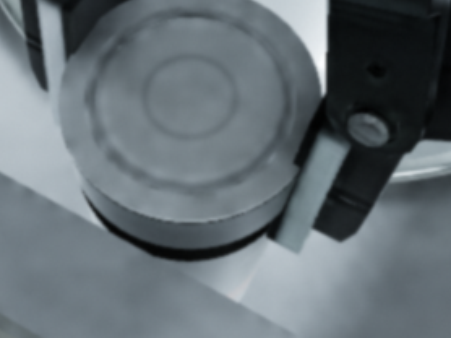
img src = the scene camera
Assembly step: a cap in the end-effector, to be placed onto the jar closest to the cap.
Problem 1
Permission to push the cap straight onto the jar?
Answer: No. Tilt the cap's top 4 degrees toward the camera, pivoting on its leading end. Then push it straight on.

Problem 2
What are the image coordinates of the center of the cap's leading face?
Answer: x=189, y=133

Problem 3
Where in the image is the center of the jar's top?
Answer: x=188, y=150

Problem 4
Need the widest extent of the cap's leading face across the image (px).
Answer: 240

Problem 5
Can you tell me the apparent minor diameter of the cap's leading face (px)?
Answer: 217

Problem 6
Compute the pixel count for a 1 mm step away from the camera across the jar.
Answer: 5.2

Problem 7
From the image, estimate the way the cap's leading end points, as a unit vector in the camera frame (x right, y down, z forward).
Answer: [0.02, 0.38, 0.92]

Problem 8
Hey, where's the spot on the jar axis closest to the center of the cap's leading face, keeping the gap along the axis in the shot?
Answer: x=189, y=132

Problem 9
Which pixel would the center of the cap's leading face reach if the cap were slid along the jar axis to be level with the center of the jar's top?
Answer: x=188, y=151

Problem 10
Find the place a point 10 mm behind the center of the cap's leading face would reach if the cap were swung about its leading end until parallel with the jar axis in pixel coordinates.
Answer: x=191, y=108
